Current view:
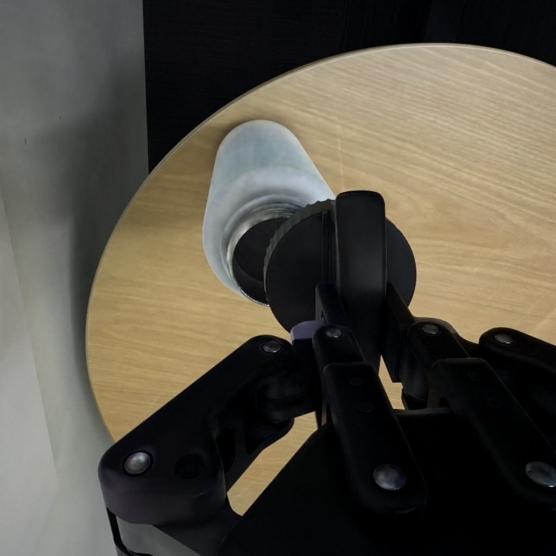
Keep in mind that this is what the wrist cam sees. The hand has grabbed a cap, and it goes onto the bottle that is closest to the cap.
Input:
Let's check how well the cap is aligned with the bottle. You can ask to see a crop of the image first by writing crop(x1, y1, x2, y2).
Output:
crop(150, 120, 490, 460)
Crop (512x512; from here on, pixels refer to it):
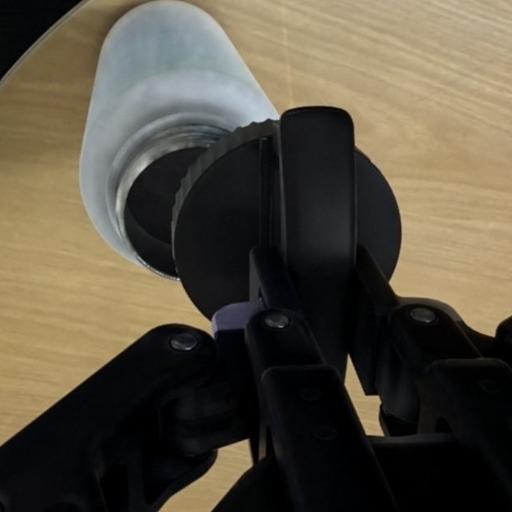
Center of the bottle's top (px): [195, 217]
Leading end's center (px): [277, 222]
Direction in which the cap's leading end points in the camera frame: [-0.03, -0.35, 0.94]
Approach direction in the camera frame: [-0.08, -0.46, 0.89]
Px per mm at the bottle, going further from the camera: 2.4
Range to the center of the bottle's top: 24.7 cm
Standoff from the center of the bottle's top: 28.7 mm
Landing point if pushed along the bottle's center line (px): [262, 188]
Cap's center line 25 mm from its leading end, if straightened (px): [293, 260]
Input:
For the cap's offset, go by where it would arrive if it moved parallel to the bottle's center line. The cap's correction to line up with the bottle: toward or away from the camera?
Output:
Away
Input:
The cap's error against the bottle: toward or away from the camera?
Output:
Toward
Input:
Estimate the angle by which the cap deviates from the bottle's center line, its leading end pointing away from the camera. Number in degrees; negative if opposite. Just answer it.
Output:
+7.1
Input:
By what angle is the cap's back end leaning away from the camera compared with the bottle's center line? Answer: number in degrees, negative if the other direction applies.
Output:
-7.1
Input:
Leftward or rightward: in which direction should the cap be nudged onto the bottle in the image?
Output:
Leftward
